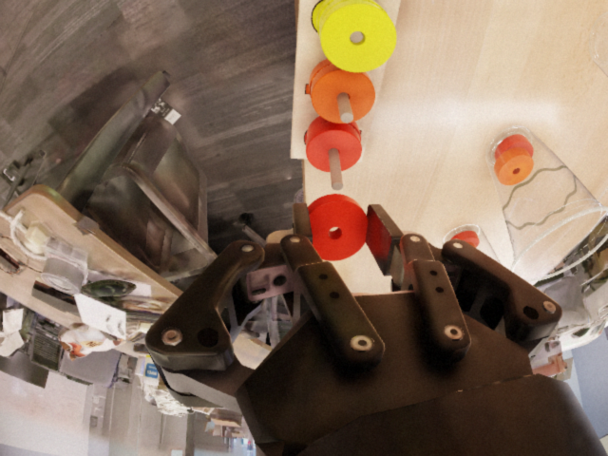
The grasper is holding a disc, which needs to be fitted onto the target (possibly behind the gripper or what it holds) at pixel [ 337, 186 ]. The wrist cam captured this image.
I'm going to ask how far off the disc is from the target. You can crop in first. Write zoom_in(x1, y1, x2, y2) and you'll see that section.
zoom_in(290, 170, 390, 270)
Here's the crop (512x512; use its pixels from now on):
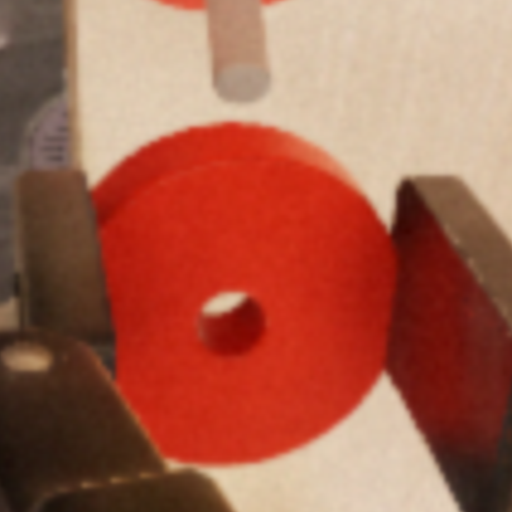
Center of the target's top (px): [243, 86]
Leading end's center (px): [220, 277]
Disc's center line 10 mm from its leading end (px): [237, 319]
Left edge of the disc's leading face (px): [56, 305]
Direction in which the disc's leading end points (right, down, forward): [-0.09, -0.45, 0.89]
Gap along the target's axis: 20.4 mm
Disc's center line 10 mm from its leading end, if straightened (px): [227, 352]
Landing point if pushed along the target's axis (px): [207, 139]
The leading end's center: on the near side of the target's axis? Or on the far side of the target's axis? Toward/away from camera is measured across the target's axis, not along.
Far side
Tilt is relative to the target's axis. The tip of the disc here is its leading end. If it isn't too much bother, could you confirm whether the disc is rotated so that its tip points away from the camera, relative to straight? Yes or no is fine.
Yes
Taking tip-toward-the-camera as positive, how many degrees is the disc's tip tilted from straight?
-26 degrees
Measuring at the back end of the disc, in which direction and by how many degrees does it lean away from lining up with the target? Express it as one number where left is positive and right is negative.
-8°
